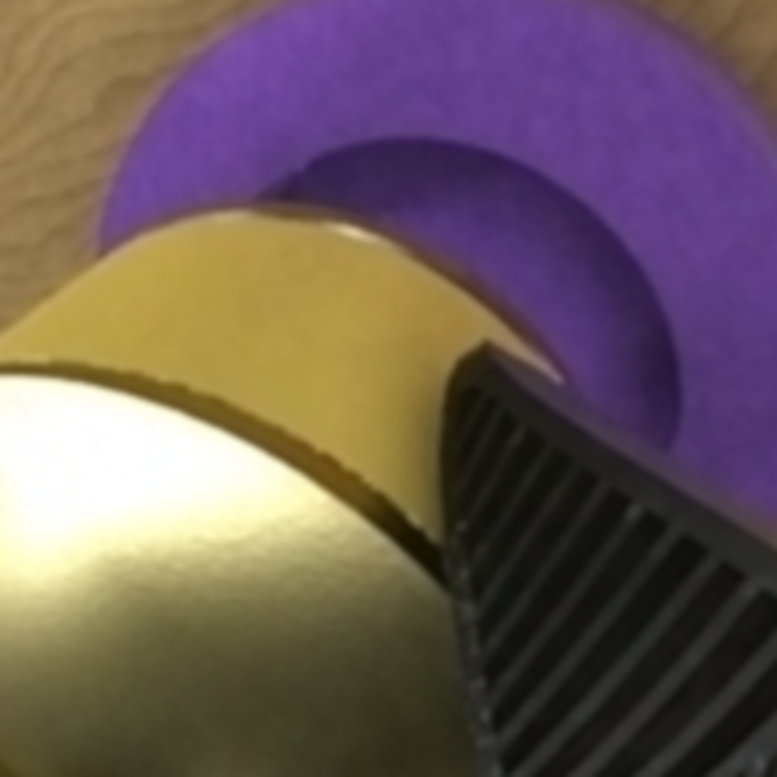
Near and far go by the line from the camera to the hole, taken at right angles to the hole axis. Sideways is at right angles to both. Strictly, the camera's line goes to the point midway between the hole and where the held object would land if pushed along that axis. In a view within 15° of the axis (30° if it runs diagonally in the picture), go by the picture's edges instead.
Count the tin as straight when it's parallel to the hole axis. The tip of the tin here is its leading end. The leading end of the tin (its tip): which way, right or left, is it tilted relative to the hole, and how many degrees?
Left, 6°
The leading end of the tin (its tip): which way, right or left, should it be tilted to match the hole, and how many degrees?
Right, 6°
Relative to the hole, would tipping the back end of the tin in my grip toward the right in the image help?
No
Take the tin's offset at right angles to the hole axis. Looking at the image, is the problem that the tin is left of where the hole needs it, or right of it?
It's left of it.
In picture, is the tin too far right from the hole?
No
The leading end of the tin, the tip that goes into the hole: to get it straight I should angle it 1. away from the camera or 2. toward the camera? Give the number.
1
